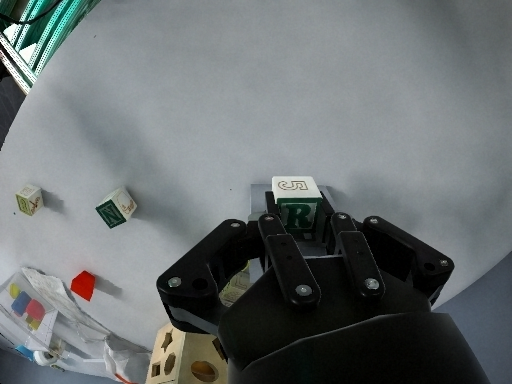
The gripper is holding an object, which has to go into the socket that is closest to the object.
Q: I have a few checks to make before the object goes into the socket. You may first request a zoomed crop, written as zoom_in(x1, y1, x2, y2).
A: zoom_in(240, 170, 350, 280)
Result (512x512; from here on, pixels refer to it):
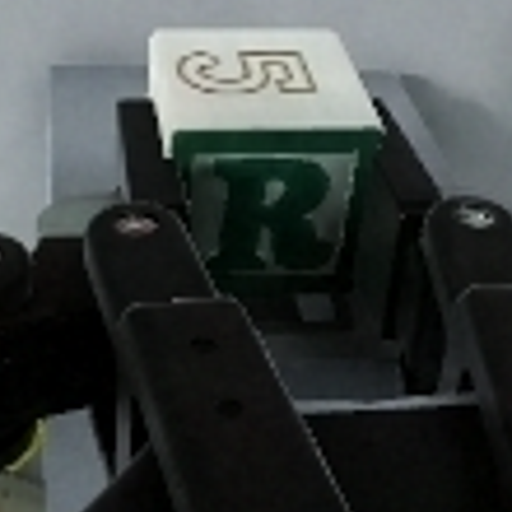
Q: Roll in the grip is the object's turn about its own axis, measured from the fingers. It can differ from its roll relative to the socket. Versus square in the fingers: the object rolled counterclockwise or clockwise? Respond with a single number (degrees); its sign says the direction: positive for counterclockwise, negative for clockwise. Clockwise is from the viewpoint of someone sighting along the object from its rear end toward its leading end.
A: 0
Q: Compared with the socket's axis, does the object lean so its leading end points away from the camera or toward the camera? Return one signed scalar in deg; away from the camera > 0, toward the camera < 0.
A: 2
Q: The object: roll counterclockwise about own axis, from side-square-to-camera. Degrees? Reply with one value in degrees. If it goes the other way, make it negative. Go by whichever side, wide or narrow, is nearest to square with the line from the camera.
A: 12
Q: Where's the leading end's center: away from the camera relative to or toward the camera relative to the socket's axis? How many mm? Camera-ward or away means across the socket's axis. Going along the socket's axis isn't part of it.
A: Away, 1.7 mm
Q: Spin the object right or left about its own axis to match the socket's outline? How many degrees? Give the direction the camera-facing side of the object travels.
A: 0°
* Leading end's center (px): (243, 238)
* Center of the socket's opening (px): (223, 260)
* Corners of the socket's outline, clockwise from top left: (122, 205), (299, 206), (336, 320), (133, 322)
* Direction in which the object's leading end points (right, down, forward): [0.00, 0.87, 0.50]
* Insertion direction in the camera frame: [-0.03, 0.88, 0.48]
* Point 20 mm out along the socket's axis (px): (236, 154)
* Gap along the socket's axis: 3.4 mm
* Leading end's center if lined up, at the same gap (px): (225, 242)
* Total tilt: 2°
